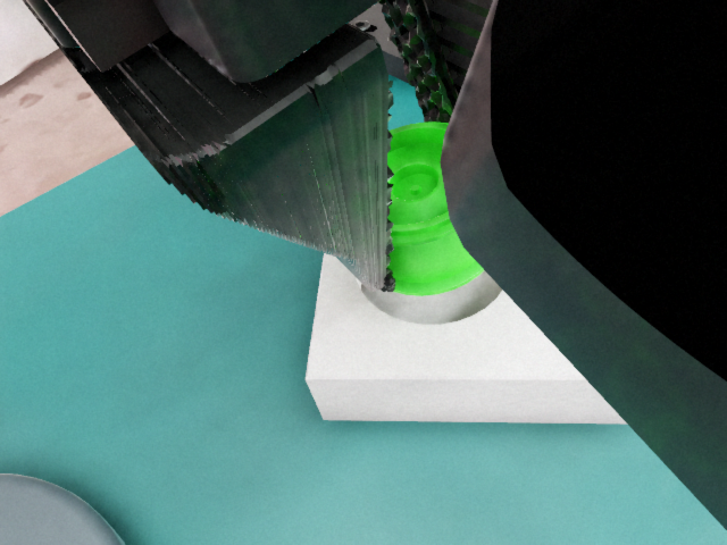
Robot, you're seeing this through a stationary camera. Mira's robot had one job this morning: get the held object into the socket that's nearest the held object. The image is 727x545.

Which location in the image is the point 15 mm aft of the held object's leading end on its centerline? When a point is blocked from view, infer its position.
[417, 195]

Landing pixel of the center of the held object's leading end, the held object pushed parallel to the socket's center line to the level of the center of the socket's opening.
[429, 259]

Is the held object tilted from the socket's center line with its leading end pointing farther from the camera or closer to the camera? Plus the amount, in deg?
3° farther

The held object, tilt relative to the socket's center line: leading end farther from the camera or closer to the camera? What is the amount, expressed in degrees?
3° farther

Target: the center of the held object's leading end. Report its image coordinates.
[428, 238]

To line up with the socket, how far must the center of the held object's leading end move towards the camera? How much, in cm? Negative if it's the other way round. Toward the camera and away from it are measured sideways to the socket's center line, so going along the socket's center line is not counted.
0.01

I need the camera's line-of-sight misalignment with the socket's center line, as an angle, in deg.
40

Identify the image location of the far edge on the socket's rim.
[428, 205]

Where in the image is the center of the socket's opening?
[430, 259]

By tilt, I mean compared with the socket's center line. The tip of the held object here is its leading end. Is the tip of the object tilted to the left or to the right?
The tip is tilted to the right.

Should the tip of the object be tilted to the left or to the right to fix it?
The tip should be tilted to the left.
